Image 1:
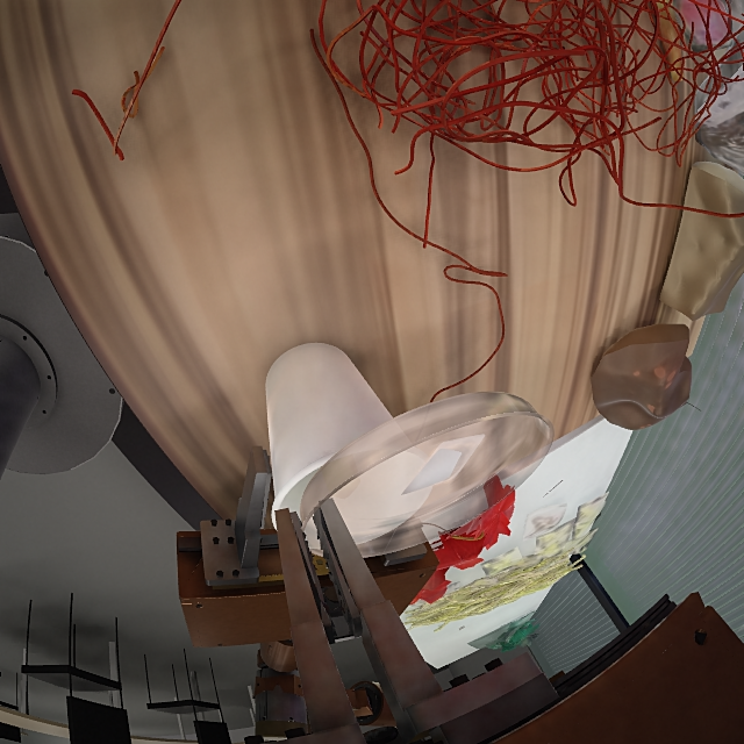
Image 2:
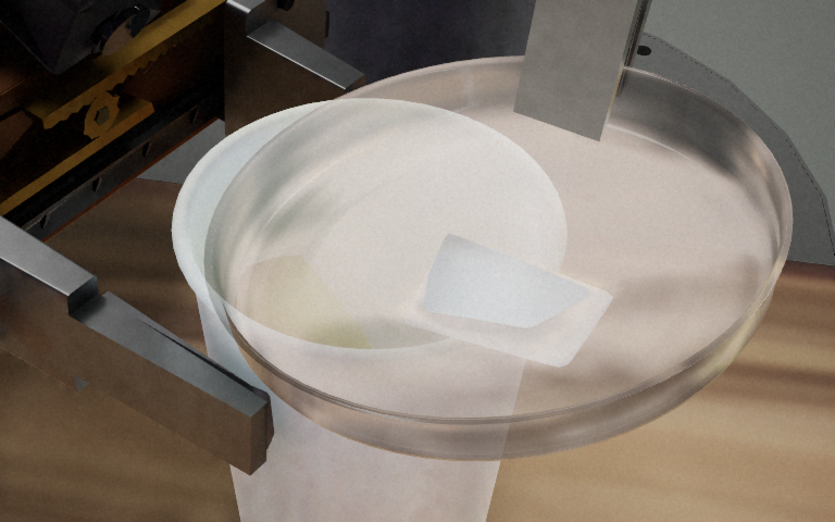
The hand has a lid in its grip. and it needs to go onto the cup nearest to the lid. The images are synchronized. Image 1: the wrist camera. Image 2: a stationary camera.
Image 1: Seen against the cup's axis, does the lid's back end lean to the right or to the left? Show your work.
Leading end at (423,475)
10 mm back along its center line: (434,500)
If it were straight, that would be at (435,497)
The difference has a component of 1.6 px to the left
At about 3.01 px/mm, that's 1.6 / 3.01 = 0.5 mm
Its back end leans asin(0.5 / 10) = 3° that way, so its leading end points to the right
Answer: left
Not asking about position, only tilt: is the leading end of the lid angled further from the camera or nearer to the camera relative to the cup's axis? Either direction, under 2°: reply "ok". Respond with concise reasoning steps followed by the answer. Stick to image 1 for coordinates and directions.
Leading end at (423,475)
10 mm back along its center line: (434,500)
If it were straight, that would be at (435,497)
The difference has a component of 2.3 px further from the camera
At about 1.42 px/mm, that's 2.3 / 1.42 = 1.6 mm
Its back end leans asin(1.6 / 10) = 9° that way, so its leading end points nearer to the camera
Answer: nearer
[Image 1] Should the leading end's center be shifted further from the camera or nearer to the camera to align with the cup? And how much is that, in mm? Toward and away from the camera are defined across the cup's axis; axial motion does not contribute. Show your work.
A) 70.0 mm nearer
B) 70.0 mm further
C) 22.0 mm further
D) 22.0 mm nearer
Image 1: leading end at (423,475), cup at (357,505)
Image 2: leading end at (498,268), cup at (370,214)
Let g be the gap along the axis, d the offset away from image 1's camera, and s the offset to the right in image 1
s ≈ 26.9 mm
In image 1 it looks -1.2 mm out along the axis: 0.85 g + 0.53 d - 0.05 s = -1.2
In image 2 it looks 20.7 mm across the axis (right is positive): -1.0 d - 0.05 s = 20.7
Solving: g = 13.9 mm, d = -22.0 mm
Answer: C
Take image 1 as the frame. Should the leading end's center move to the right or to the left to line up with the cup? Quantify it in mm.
left, 26.9 mm
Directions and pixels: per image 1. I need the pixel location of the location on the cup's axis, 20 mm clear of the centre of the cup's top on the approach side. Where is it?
(374,546)
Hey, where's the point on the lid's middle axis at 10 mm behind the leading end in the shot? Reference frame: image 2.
(493,219)
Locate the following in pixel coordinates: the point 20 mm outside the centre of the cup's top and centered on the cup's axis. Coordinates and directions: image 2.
(373,126)
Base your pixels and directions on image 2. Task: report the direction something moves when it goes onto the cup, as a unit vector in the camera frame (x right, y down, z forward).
[-0.04, 0.73, 0.68]
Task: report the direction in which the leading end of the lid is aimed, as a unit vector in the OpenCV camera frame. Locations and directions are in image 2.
[0.12, 0.77, 0.63]
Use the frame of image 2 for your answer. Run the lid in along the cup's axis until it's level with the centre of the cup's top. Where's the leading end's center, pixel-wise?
(492,330)
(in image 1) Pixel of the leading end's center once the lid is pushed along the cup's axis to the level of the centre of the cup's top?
(406,447)
